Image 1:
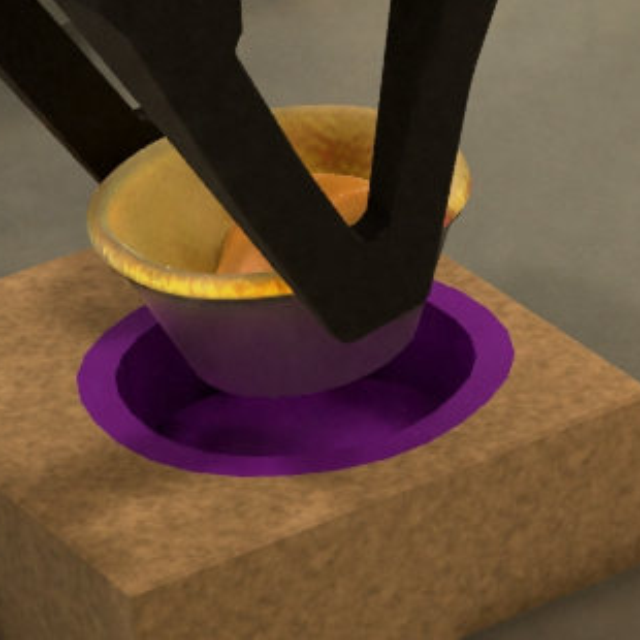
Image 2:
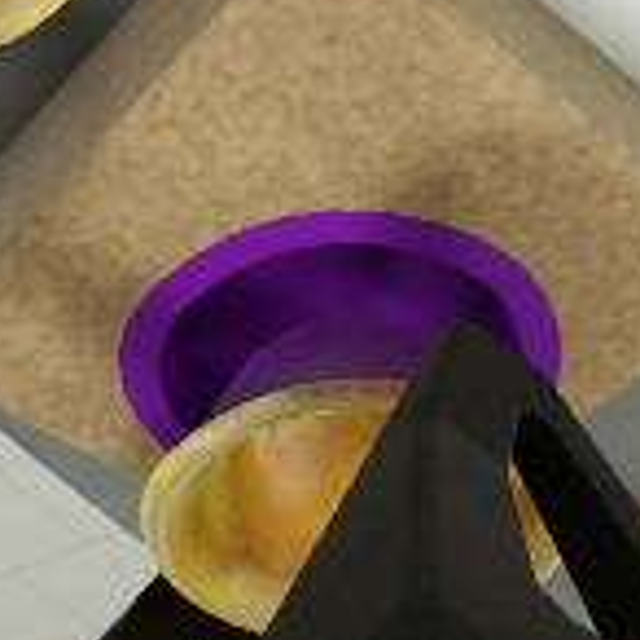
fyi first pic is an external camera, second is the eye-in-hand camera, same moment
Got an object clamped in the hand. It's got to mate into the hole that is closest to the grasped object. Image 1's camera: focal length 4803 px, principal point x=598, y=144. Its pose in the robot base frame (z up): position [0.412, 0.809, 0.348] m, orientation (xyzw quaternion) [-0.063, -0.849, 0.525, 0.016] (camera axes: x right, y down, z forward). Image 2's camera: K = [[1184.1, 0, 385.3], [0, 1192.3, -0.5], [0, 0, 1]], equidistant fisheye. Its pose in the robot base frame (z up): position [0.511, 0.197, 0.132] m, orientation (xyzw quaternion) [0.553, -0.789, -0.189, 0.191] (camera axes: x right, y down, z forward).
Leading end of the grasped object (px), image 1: x=304, y=346
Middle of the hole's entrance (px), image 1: x=296, y=366
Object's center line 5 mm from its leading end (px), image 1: x=299, y=314
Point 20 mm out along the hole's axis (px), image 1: x=286, y=237
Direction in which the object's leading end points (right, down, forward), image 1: [0.13, 0.89, 0.43]
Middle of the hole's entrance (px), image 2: x=343, y=378
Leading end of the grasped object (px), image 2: x=350, y=400
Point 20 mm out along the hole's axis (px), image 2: x=354, y=499
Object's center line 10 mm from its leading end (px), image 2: x=355, y=454
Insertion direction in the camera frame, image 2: [-0.09, -0.51, 0.86]
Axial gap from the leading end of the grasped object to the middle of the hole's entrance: 3 mm
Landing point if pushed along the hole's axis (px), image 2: x=348, y=384
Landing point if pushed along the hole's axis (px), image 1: x=305, y=364
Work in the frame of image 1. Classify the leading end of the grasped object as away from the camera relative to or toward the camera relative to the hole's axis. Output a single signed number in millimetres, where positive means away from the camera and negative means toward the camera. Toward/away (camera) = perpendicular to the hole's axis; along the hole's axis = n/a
0
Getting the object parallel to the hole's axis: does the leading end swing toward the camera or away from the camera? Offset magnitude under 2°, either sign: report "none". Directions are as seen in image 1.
none
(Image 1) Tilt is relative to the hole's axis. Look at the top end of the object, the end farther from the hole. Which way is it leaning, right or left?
Left
